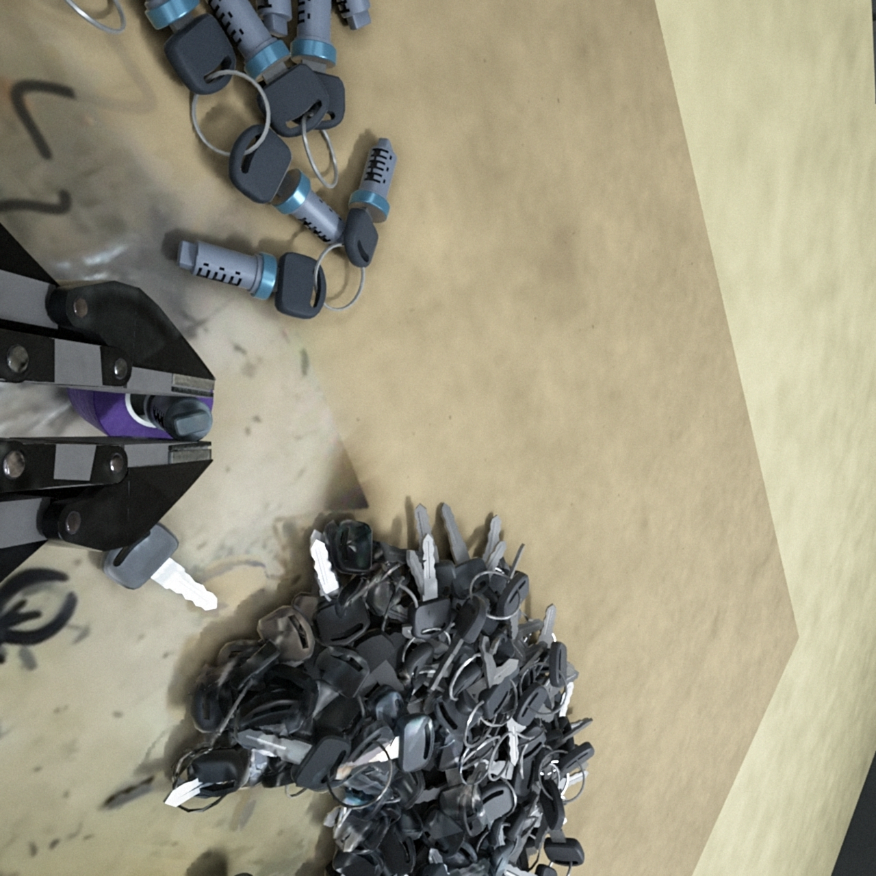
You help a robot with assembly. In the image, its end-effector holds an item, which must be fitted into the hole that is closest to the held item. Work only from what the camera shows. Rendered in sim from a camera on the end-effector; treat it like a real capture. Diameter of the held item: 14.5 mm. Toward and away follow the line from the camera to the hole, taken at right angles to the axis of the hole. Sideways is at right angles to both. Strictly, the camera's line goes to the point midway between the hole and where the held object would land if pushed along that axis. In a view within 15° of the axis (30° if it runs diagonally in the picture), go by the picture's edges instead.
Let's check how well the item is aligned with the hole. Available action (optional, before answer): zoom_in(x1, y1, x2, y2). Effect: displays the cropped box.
zoom_in(90, 300, 230, 440)
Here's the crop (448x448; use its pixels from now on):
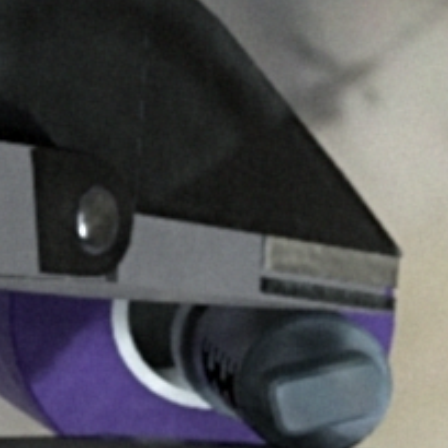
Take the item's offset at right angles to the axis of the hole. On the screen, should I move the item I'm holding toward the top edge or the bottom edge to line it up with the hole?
top
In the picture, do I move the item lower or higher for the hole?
Move it higher in the picture.
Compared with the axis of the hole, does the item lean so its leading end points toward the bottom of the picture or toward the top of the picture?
Up
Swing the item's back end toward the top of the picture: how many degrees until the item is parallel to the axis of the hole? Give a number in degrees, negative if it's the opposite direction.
3.9
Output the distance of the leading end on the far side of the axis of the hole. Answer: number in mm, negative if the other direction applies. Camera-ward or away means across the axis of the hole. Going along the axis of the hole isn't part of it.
3.2
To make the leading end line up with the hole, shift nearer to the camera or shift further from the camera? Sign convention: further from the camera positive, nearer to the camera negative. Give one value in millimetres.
-3.2
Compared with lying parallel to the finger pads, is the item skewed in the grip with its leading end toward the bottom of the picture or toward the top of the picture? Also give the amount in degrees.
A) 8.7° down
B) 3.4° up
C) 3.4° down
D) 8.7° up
D
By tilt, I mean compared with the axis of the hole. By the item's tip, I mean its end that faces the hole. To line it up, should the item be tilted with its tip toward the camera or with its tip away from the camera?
Tilt it 5.0° with its tip toward the camera.
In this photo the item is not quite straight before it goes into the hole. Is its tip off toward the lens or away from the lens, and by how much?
Away from the lens, 5.0°
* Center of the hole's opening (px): [215, 315]
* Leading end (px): [255, 339]
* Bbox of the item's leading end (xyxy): [170, 263, 335, 414]
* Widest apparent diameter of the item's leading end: 166 px
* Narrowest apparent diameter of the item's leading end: 150 px
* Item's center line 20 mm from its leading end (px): [301, 374]
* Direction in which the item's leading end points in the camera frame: [-0.57, -0.20, 0.80]
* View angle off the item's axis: 13.7°
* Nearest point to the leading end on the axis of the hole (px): [225, 319]
